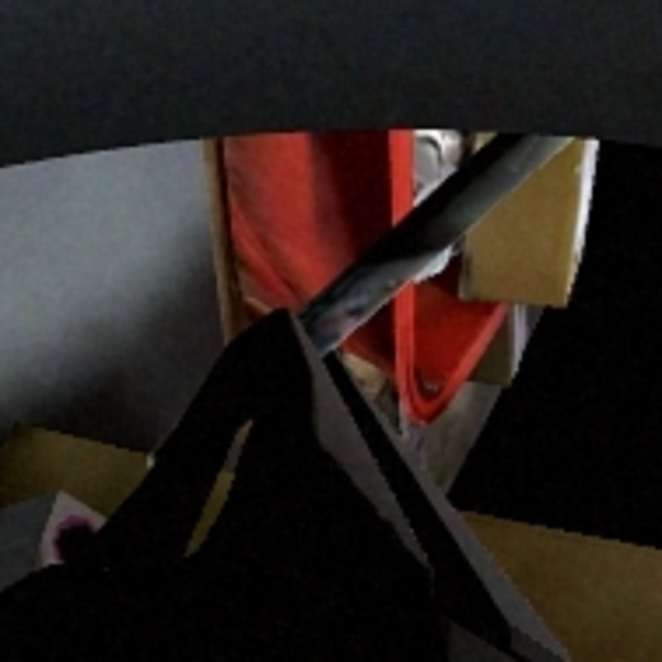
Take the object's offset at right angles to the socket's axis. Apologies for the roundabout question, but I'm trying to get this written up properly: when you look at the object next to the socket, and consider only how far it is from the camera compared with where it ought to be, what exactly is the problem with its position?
It's too far from the camera
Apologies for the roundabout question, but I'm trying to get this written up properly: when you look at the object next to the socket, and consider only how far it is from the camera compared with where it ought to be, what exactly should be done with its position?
Move it closer to the camera
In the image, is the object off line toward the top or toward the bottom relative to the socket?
Toward the top
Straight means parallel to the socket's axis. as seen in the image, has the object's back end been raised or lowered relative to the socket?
it's been raised.
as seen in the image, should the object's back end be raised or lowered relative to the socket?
it should be lowered.
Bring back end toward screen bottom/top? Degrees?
Toward screen bottom, 21°
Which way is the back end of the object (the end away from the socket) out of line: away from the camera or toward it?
Away from the camera
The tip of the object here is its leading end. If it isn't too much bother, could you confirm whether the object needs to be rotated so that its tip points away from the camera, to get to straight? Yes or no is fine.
Yes
